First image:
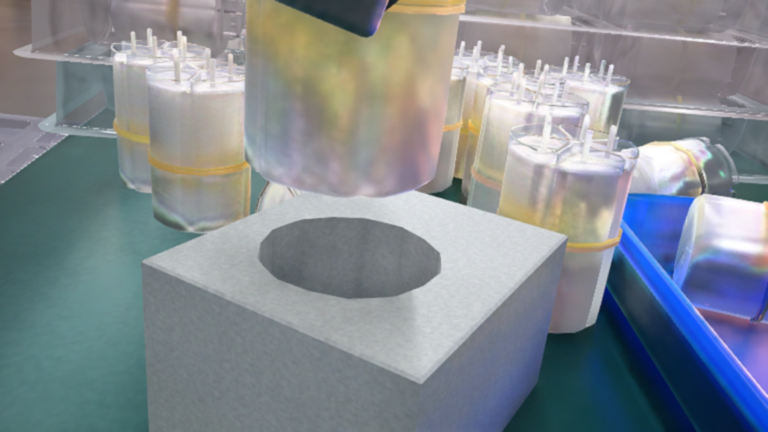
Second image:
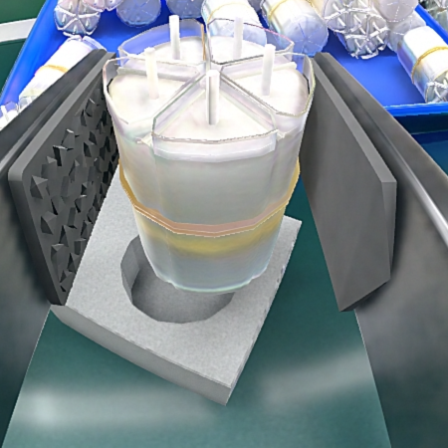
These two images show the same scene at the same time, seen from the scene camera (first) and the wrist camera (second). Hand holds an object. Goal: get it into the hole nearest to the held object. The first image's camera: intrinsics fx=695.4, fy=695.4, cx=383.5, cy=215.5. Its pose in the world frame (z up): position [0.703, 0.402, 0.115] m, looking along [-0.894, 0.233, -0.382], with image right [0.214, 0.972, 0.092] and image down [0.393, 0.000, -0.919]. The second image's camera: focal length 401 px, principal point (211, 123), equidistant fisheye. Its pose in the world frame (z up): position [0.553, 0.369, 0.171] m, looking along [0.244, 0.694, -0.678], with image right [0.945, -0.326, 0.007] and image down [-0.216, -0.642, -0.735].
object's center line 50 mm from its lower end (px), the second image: (209, 104)
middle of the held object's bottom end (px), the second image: (208, 238)
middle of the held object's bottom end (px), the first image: (341, 166)
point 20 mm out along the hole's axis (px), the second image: (176, 238)
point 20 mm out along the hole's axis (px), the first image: (357, 169)
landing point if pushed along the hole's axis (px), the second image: (208, 273)
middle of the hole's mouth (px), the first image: (350, 252)
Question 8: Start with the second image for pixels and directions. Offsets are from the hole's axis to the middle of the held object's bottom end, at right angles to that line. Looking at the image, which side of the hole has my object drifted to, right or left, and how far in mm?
Right, 9.4 mm
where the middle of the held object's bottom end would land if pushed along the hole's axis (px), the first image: (333, 270)
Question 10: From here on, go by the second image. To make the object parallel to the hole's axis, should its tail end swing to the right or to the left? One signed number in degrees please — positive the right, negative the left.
+0.1
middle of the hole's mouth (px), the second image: (180, 267)
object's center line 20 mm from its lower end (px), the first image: (349, 67)
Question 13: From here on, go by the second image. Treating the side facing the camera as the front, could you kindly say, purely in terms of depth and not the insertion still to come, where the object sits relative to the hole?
In front of it
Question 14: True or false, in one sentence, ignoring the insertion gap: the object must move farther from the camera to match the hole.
True, it must move farther from the camera.
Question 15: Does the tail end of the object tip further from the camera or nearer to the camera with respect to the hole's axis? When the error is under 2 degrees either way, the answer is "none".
none
